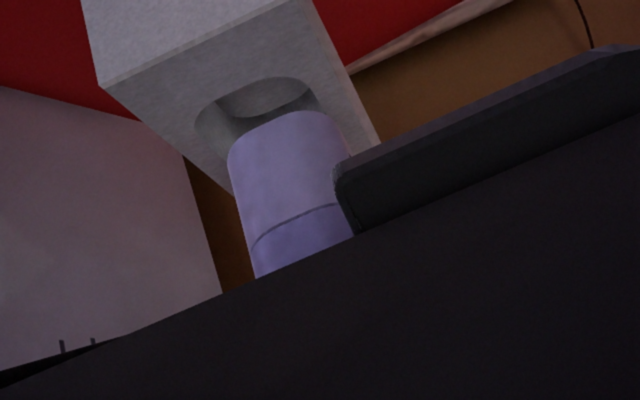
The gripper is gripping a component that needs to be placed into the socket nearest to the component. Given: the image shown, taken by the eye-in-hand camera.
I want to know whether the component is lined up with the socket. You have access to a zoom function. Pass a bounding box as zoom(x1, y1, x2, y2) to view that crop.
zoom(130, 20, 410, 300)
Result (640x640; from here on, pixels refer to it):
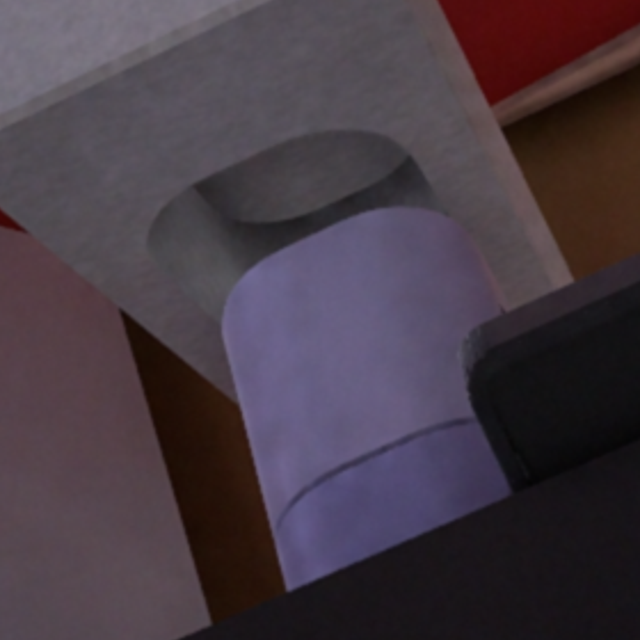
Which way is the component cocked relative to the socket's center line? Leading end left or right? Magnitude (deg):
1 deg right
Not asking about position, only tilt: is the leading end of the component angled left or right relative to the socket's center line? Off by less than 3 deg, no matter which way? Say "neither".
neither
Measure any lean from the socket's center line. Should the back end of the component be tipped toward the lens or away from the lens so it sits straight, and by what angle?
Away from the lens, 10°
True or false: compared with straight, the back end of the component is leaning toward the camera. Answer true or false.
true
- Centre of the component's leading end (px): (394, 354)
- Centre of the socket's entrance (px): (327, 264)
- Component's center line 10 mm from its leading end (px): (427, 449)
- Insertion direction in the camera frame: [-0.30, -0.86, 0.41]
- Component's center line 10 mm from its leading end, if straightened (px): (431, 459)
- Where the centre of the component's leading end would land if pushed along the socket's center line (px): (358, 250)
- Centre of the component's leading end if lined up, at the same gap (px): (362, 368)
